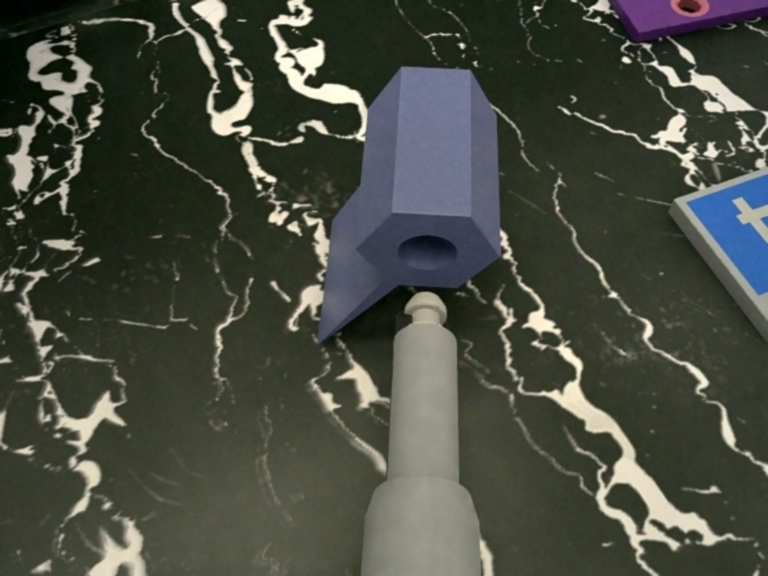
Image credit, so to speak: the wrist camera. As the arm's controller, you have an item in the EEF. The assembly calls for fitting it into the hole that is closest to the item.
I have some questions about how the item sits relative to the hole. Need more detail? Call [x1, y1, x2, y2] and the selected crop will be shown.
[270, 150, 650, 530]
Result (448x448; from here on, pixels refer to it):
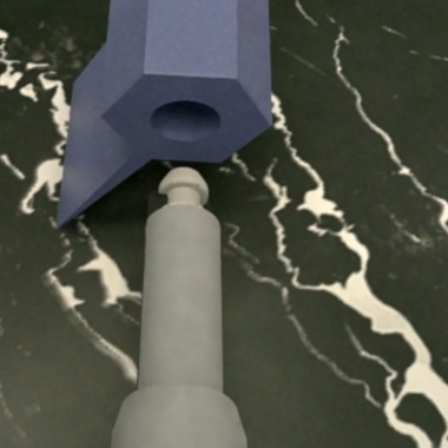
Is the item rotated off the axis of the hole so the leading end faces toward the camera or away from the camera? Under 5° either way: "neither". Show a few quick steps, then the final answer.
If it were straight, the item would be seen about 59° from end-on
It's seen about 49° from end-on
Its tail end leans 59 - 49 = 10° toward the camera, so its leading end points away from the camera
=> away
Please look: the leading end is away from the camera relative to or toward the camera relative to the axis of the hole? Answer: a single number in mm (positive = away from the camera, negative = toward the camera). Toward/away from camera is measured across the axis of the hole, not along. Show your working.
Leading end at (183, 178), hole at (185, 121)
Gap along the axis ≈ 15.4 mm
Pushed straight in, it lands at (185, 122)
Its miss has a component of 0.6 px away from the camera
Scale that way ≈ 2.43 px/mm
Offset = 0.6 / 2.43 = 0.2 mm
=> +0.2
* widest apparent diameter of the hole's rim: 71 px
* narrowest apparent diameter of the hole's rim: 40 px
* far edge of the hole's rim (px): (184, 141)
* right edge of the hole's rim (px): (221, 122)
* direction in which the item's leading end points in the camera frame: [0.05, -0.74, 0.67]
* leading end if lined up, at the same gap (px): (183, 177)
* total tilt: 10°
